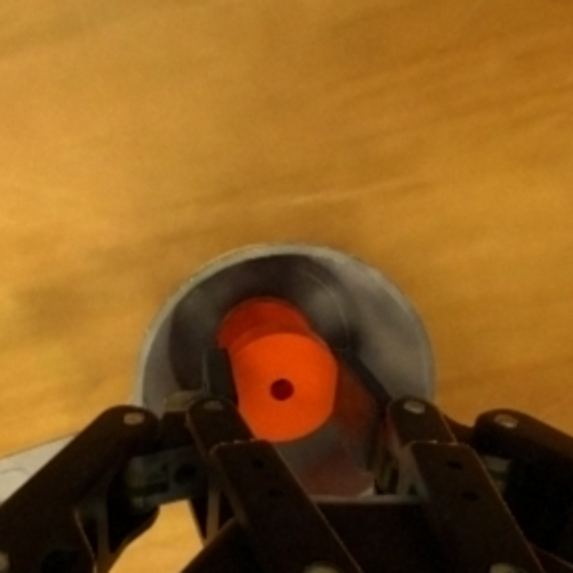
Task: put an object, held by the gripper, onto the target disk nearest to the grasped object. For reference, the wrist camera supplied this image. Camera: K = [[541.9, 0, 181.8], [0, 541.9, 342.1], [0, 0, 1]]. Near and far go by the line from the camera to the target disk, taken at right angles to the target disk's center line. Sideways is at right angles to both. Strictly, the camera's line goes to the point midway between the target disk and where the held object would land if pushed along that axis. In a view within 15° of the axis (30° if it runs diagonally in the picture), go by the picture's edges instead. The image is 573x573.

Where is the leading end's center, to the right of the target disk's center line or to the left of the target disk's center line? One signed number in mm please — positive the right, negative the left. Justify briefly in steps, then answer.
Leading end at (275, 375), target disk at (266, 350)
Gap along the axis ≈ 28.7 mm
Pushed straight on, it lands at (265, 349)
Its miss has a component of 0.2 px to the left
Scale that way ≈ 2.72 px/mm
Offset = 0.2 / 2.72 = 0.1 mm
Answer: -0.1
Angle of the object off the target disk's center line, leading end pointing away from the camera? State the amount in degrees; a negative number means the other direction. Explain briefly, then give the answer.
If it were straight, the object would be seen about 21° from end-on
It's seen about 28° from end-on
Its rear end leans 28 - 21 = 7° further from the camera, so its leading end points nearer to the camera
Answer: -7
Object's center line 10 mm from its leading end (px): (281, 390)
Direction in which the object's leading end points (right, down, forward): [-0.02, -0.37, 0.93]
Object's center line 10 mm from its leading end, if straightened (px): (280, 386)
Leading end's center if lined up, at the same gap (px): (276, 376)
